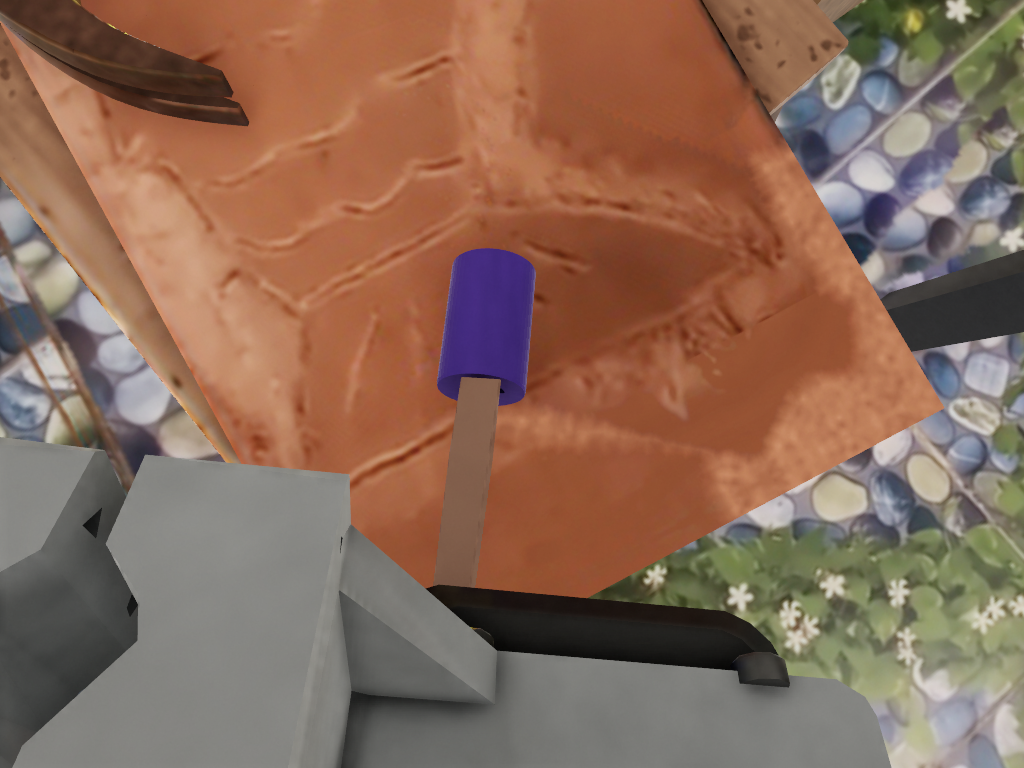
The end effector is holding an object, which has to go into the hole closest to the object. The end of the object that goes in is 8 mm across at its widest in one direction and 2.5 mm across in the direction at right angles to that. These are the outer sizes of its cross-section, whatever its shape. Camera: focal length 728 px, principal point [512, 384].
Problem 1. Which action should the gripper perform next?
Tilt the object's back end 10° closer to the camera, pivoting on its leading end. Turn it 6° counterclockwise, as seen from its back end. Shift the object 8 mm farther from the camera. Then push it straight in.

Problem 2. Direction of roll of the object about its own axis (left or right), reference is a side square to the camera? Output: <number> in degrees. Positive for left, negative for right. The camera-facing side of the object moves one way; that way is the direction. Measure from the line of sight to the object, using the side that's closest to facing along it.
19
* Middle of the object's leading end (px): [480, 378]
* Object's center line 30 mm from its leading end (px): [460, 538]
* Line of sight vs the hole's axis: 69°
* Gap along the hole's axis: 1 mm
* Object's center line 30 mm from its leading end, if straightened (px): [463, 536]
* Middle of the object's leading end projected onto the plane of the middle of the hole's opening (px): [481, 375]
